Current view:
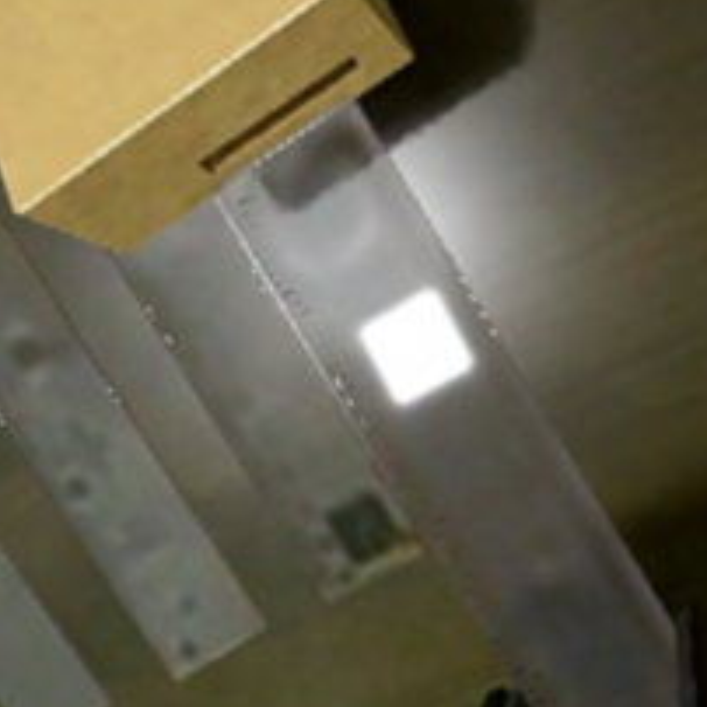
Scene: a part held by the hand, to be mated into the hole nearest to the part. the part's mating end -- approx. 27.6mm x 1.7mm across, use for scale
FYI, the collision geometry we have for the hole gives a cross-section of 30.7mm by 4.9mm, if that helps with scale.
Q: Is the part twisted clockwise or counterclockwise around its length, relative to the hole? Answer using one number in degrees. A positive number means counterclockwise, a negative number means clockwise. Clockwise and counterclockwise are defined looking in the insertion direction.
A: 0

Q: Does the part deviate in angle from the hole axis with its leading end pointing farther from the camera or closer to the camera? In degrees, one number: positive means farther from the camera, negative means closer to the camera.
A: -19

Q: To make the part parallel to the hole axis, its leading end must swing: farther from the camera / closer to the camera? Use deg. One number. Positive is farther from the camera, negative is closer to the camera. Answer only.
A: 19

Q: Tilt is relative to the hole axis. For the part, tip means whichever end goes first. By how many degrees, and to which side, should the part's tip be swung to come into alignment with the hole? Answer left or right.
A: 6 degrees, right

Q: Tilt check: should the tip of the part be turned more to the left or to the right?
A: right

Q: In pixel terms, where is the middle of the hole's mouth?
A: (280, 117)

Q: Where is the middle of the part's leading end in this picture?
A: (279, 140)

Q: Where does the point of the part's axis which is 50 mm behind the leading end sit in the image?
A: (444, 410)

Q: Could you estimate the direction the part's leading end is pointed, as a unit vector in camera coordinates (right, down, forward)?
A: [-0.52, -0.86, -0.04]

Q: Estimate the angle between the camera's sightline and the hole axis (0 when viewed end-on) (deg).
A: 54 degrees

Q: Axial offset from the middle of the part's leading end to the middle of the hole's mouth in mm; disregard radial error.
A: 3.4 mm

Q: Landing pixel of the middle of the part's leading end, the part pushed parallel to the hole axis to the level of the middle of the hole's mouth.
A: (272, 123)
